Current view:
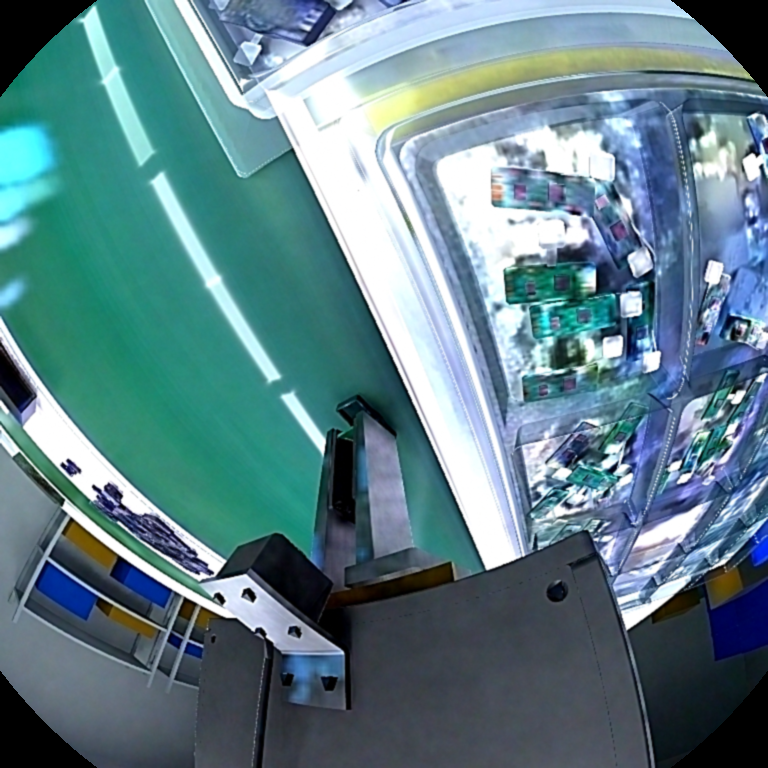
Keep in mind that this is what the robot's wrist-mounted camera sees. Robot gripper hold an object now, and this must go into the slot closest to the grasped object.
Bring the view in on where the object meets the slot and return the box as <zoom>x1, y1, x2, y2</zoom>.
<zoom>310, 390, 410, 490</zoom>
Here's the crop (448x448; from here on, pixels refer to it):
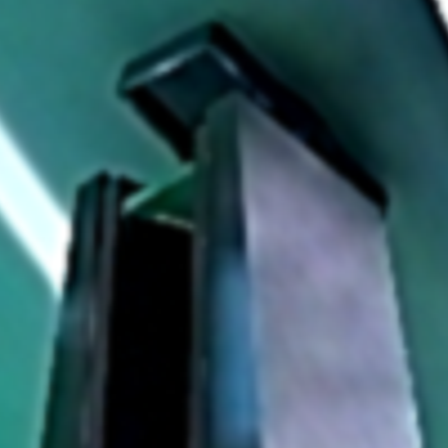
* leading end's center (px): (238, 208)
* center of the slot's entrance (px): (252, 157)
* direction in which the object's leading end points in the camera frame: [-0.28, -0.81, 0.52]
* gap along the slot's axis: 8.2 mm
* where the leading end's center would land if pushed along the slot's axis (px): (253, 155)
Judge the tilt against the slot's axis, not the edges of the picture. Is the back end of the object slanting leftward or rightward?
It slants rightward.
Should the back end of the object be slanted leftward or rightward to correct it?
It should be slanted leftward.
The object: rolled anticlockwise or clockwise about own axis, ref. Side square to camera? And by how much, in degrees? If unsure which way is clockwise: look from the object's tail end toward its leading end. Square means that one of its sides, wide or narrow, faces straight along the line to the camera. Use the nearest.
32 degrees anticlockwise
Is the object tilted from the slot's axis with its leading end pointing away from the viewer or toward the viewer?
toward
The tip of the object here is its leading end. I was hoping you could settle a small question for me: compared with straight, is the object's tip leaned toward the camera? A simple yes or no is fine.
Yes
